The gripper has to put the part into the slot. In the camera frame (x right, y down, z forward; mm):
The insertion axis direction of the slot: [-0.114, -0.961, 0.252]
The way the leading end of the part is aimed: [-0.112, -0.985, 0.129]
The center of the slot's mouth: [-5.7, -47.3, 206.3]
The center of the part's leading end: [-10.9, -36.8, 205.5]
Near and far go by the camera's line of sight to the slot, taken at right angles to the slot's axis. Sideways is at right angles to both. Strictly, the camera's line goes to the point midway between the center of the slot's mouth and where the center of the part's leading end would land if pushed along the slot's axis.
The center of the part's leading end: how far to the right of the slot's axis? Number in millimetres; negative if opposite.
-6.4
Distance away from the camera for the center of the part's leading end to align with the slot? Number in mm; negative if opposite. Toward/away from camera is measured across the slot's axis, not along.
-1.8
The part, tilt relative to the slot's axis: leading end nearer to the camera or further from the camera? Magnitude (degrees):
nearer, 7 degrees
